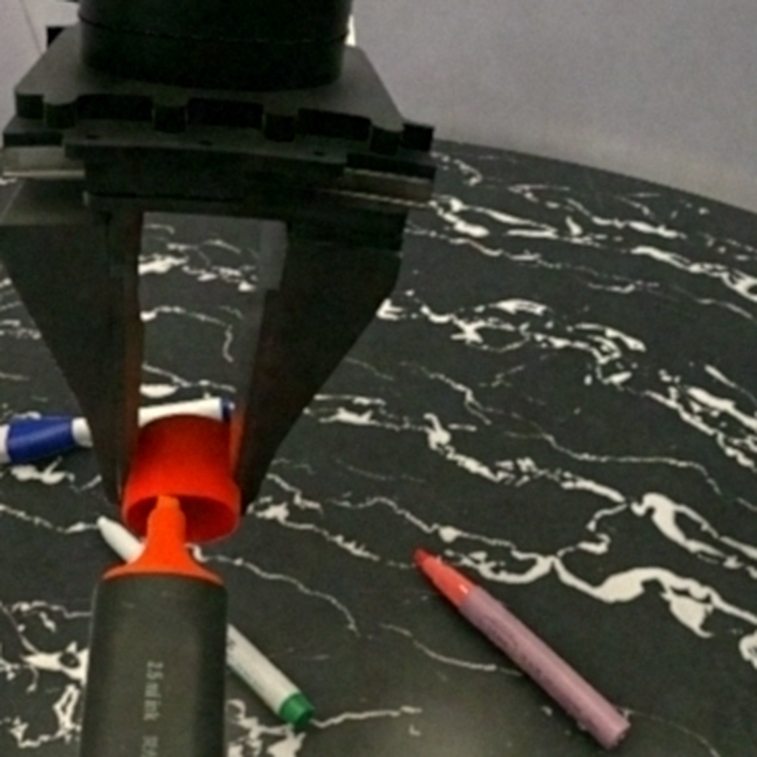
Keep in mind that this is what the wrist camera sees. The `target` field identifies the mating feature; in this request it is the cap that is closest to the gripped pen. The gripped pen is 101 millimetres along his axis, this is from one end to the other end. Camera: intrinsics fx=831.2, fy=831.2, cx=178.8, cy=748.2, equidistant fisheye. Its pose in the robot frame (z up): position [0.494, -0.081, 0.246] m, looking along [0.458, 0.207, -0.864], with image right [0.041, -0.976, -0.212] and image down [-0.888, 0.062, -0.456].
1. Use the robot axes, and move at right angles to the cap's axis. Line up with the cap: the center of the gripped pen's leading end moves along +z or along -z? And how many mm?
11 mm -z
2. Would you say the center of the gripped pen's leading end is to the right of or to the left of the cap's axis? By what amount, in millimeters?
3 mm left
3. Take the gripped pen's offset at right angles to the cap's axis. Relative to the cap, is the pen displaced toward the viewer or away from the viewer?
Toward the viewer
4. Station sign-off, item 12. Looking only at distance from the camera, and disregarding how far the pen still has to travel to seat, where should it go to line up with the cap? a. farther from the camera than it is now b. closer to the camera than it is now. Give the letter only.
a
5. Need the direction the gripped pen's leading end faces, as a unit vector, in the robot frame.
[1.00, -0.01, 0.04]
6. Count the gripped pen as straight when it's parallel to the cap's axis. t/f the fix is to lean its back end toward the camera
true
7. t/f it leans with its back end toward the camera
false
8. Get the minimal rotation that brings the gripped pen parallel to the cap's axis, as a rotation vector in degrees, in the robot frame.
[0, 5, 1]
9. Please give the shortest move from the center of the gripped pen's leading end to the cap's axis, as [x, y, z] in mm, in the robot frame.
[-0.4, -0.3, -10.5]
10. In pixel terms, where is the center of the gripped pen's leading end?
[168, 495]
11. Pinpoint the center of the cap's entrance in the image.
[180, 519]
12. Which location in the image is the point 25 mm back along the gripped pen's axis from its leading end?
[162, 586]
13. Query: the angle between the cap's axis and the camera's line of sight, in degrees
45
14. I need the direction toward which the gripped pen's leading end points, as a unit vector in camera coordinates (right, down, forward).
[0.05, -0.91, 0.42]
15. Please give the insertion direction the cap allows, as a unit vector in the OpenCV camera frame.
[0.05, -0.87, 0.49]
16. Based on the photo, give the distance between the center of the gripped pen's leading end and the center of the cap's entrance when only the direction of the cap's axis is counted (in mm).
3
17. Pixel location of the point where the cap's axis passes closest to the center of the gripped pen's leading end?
[180, 528]
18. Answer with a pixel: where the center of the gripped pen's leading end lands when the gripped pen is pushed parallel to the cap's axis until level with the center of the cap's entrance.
[169, 487]
